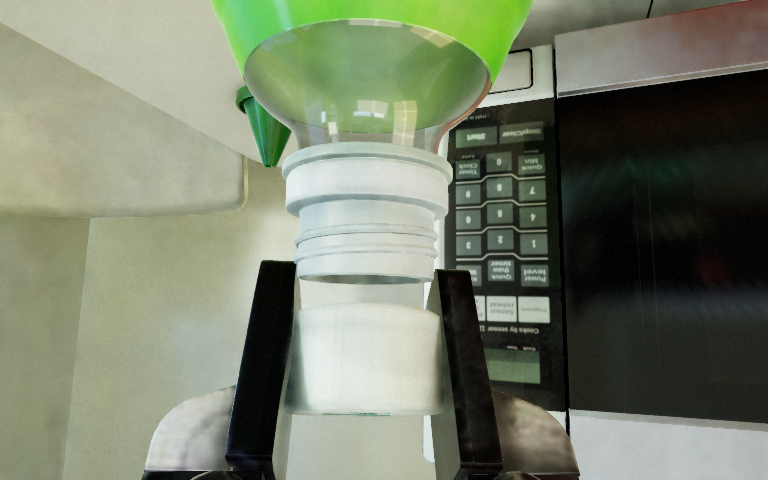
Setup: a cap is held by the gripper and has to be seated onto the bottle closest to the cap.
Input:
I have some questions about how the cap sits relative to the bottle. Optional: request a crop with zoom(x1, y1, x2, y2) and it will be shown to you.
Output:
zoom(220, 200, 500, 480)
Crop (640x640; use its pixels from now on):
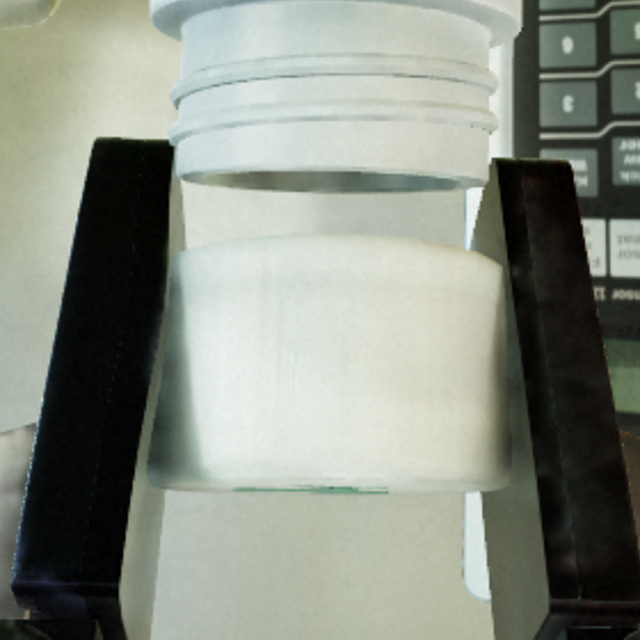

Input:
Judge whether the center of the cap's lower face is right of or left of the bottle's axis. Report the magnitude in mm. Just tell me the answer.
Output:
0 mm

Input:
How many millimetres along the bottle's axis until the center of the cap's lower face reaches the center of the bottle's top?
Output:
7 mm

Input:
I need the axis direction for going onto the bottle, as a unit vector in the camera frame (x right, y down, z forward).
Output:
[0.02, -0.99, 0.16]

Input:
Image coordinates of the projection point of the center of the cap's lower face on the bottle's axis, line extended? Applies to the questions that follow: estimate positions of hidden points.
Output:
(330, 272)

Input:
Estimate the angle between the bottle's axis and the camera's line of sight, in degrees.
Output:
85

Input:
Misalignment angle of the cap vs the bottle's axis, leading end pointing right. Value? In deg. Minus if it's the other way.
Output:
0

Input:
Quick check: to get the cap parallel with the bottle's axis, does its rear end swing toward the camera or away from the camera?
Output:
Away

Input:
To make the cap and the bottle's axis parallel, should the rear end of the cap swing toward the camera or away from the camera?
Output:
Away

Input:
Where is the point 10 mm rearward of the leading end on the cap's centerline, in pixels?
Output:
(330, 395)

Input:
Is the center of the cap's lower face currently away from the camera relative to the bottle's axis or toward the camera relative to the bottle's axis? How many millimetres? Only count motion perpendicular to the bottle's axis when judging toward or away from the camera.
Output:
Can't tell exactly from this view: probably between 3 mm toward and 7 mm away. I'd look again from closer, or from another side.

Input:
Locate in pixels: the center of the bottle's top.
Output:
(332, 183)

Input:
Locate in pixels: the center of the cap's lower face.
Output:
(332, 272)

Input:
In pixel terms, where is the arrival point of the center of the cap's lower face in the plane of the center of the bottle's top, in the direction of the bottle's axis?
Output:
(334, 186)
